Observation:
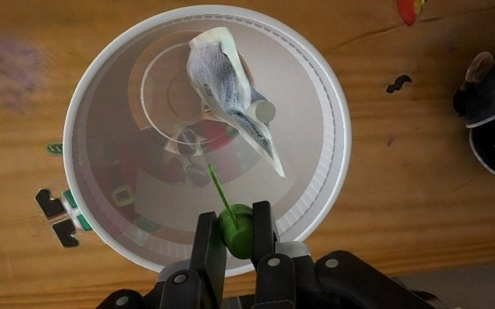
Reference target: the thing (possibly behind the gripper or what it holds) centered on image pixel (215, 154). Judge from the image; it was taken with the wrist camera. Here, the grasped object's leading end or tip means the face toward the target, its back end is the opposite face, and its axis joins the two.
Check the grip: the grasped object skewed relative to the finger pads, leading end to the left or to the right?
left
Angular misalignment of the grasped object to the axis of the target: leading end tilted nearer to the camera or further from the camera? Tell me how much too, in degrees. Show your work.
If it were straight, the grasped object would be seen about 27° from end-on
It's seen about 26° from end-on
Its back end leans 27 - 26 = 1° nearer to the camera, so its leading end points further from the camera
Final answer: 1° further
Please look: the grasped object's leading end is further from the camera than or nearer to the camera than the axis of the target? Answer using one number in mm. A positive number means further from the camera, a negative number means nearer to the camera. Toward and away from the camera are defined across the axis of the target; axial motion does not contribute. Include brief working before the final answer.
Leading end at (237, 223), target at (215, 154)
Gap along the axis ≈ 2.8 mm
Pushed straight in, it lands at (236, 220)
Its miss has a component of 68.9 px further from the camera
Scale that way ≈ 2.21 px/mm
Offset = 68.9 / 2.21 = 31.2 mm
Final answer: 31.2
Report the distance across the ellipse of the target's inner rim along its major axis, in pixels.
276
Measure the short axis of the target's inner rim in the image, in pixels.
257
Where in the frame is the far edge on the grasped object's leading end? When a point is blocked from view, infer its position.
(243, 241)
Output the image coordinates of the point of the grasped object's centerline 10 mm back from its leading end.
(241, 233)
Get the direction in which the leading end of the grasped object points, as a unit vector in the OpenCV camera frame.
[-0.16, -0.27, 0.95]
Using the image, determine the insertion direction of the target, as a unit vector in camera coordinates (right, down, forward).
[-0.17, -0.29, 0.94]
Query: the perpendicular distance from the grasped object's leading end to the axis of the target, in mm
31.2
